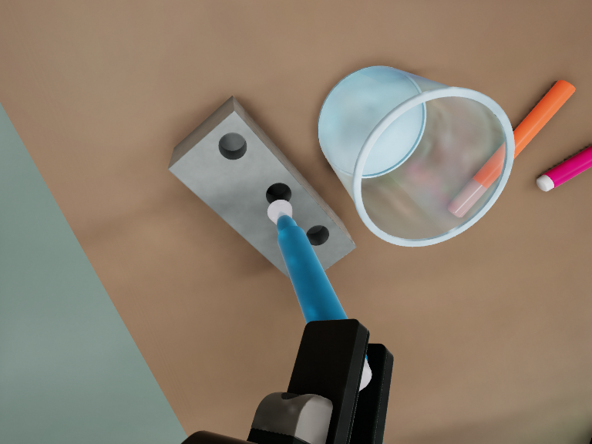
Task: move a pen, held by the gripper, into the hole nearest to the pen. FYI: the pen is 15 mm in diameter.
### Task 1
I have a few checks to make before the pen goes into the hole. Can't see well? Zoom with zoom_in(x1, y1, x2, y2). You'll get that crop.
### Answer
zoom_in(220, 150, 350, 280)
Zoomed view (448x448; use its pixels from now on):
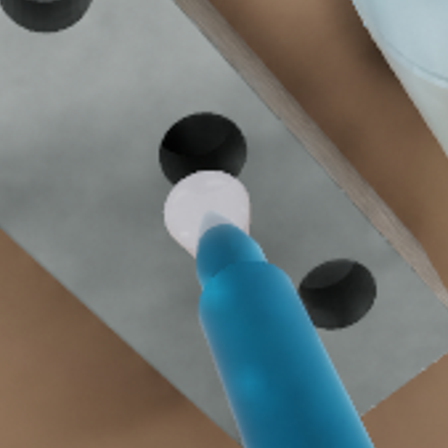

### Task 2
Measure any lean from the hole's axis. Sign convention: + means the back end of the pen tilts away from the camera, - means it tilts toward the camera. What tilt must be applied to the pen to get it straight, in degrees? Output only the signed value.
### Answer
+2

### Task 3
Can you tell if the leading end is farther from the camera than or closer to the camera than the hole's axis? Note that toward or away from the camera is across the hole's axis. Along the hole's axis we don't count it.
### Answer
closer

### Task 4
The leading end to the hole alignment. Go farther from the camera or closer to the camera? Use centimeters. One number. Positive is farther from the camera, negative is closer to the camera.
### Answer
0.4

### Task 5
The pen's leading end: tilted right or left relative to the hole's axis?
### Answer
left

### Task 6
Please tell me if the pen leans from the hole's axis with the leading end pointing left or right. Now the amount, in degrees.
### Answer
left, 3°

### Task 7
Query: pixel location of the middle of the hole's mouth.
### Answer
(203, 153)

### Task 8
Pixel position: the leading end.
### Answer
(205, 205)

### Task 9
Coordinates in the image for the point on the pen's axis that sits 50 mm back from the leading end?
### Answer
(269, 357)

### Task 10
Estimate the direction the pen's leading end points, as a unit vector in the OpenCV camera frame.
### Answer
[-0.22, -0.45, 0.87]

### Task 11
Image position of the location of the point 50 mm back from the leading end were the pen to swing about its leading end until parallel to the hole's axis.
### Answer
(253, 371)

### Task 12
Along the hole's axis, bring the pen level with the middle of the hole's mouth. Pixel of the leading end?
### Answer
(185, 139)

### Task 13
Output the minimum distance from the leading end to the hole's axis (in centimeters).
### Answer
0.5 cm
